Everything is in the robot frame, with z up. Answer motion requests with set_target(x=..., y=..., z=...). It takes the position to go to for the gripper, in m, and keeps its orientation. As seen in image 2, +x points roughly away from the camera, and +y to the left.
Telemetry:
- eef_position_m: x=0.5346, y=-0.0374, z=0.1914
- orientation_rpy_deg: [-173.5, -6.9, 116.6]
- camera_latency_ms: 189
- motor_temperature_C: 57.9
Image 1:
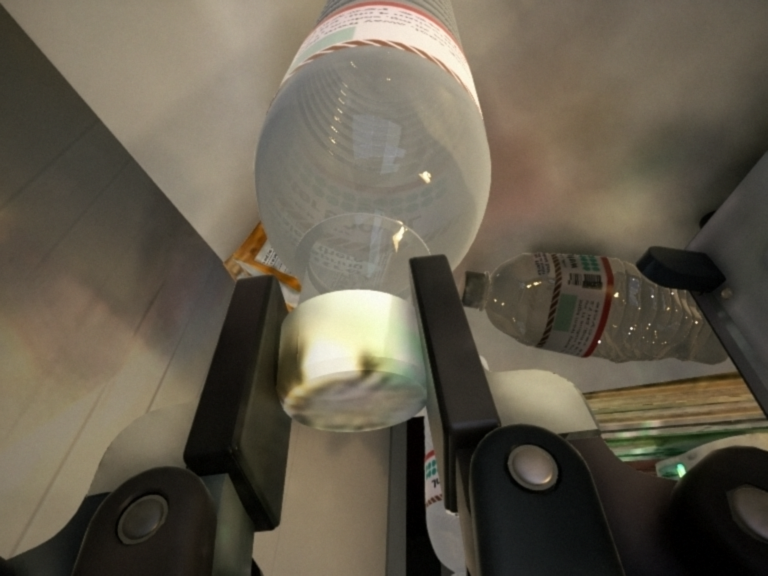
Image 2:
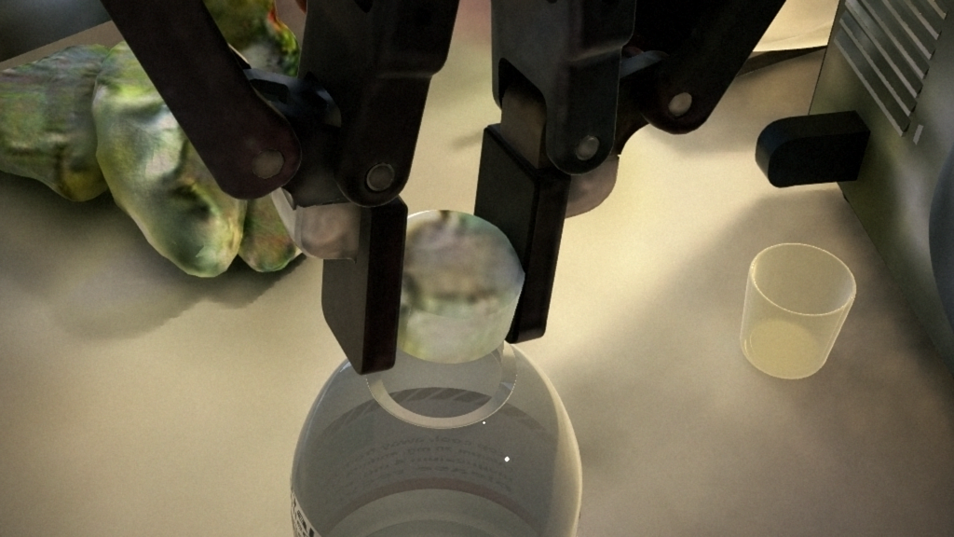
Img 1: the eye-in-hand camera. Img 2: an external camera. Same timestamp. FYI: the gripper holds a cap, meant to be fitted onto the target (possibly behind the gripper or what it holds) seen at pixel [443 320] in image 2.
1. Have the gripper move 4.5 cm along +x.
set_target(x=0.5796, y=-0.0374, z=0.1914)
